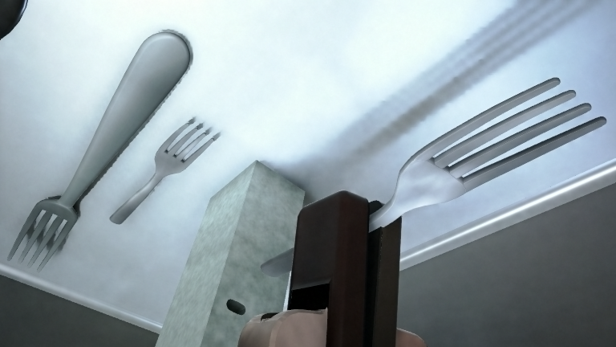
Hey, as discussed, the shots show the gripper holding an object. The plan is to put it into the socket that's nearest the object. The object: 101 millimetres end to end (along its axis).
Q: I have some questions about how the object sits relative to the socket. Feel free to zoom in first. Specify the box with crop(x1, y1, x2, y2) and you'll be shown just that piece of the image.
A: crop(200, 197, 350, 347)
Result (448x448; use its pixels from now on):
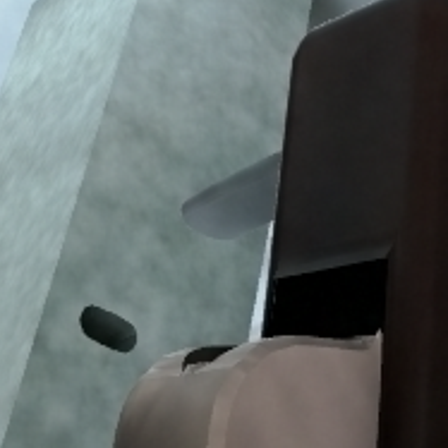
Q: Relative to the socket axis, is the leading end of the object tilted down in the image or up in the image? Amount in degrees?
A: 1° up
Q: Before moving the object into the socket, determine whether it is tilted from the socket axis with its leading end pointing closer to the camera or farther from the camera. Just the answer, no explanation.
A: Farther
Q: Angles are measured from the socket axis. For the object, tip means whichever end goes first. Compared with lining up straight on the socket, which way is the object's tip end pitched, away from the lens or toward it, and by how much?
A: Away from the lens, 10°
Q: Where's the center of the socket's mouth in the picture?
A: (108, 329)
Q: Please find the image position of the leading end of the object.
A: (201, 224)
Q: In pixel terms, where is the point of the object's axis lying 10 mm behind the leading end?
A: (247, 200)
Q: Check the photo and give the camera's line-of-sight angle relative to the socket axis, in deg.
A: 35
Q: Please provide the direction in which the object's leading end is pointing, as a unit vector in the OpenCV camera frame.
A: [-0.53, 0.40, 0.74]
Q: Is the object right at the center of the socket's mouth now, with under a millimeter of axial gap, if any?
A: No
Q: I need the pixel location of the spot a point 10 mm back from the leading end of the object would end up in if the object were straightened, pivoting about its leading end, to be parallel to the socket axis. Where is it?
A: (258, 192)
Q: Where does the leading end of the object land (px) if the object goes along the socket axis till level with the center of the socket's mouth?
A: (89, 284)
